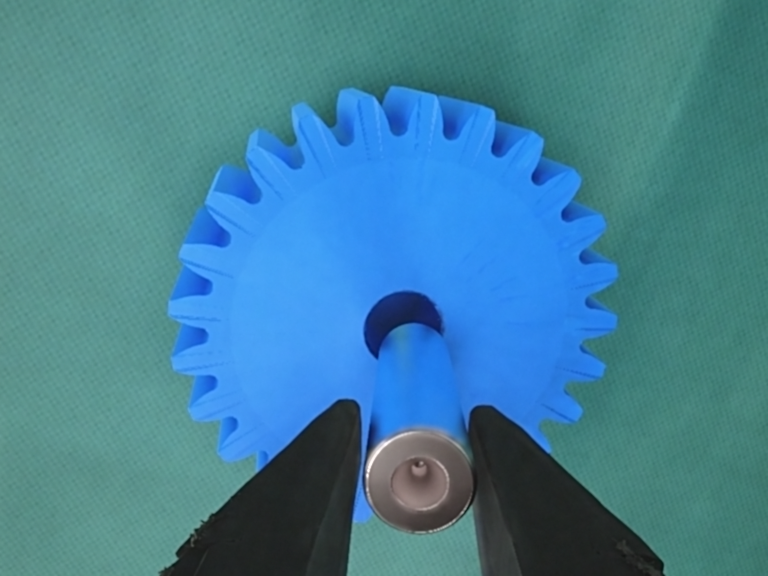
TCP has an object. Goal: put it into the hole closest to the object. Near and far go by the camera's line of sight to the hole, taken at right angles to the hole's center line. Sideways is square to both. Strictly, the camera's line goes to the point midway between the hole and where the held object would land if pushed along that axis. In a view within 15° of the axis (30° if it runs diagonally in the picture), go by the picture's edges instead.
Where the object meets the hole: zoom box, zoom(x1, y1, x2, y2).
zoom(220, 210, 580, 570)
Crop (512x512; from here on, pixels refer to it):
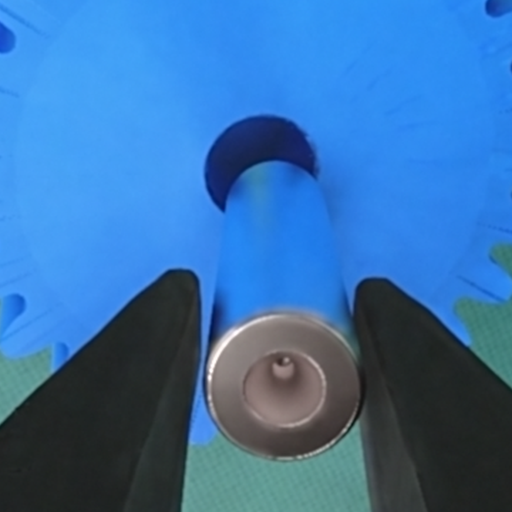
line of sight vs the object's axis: 15 deg
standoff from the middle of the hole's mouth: 4.9 mm
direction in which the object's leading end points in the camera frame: [0.03, -0.17, 0.99]

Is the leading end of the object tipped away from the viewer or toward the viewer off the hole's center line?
away

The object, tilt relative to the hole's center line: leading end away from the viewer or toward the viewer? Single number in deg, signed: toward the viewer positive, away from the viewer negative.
-12
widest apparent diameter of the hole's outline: 108 px
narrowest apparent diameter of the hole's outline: 99 px

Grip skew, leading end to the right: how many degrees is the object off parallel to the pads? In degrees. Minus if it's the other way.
-2
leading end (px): [275, 208]
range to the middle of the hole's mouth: 12.7 cm

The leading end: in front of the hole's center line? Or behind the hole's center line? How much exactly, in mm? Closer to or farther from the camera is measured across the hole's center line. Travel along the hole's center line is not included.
behind, 3.2 mm

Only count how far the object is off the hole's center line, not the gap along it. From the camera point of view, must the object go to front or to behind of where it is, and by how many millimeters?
To front, 3.2 mm
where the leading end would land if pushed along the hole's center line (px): [268, 193]
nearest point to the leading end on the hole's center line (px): [269, 184]
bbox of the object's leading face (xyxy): [226, 160, 324, 255]
